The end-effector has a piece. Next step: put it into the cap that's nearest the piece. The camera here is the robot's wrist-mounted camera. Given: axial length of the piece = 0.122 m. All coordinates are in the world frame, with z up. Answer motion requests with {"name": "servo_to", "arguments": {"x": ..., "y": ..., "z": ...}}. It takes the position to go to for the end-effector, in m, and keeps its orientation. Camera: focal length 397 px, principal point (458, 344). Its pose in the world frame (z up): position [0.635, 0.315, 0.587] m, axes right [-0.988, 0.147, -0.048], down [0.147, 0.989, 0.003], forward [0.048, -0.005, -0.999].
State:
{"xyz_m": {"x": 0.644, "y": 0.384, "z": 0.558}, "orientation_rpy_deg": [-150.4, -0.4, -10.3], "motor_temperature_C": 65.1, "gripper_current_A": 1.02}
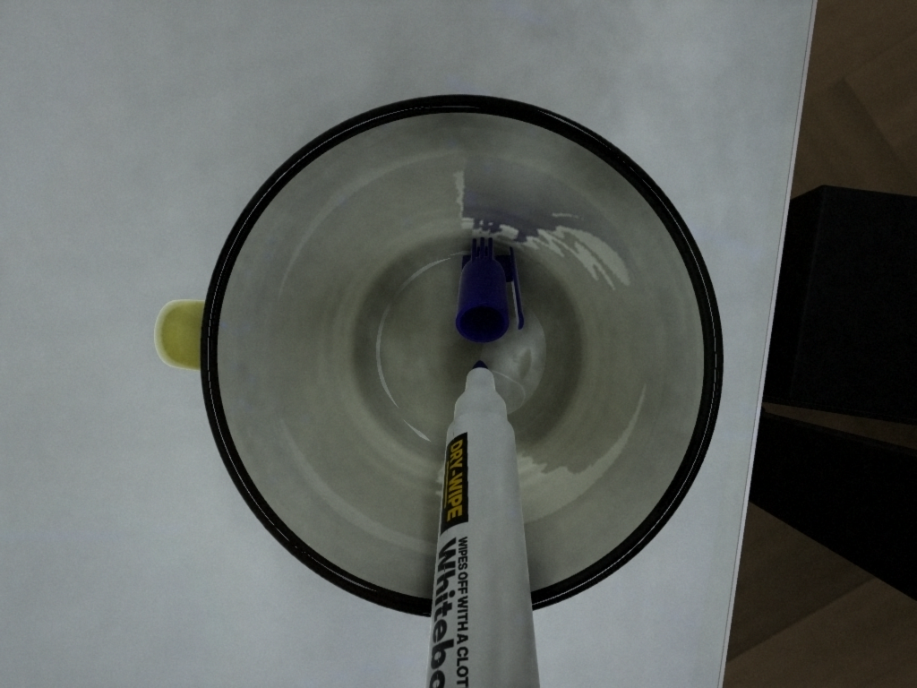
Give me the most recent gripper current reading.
1.02 A
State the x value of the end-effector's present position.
0.644
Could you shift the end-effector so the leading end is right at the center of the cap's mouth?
{"name": "servo_to", "arguments": {"x": 0.642, "y": 0.373, "z": 0.554}}
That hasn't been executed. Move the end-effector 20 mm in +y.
{"name": "servo_to", "arguments": {"x": 0.644, "y": 0.404, "z": 0.558}}
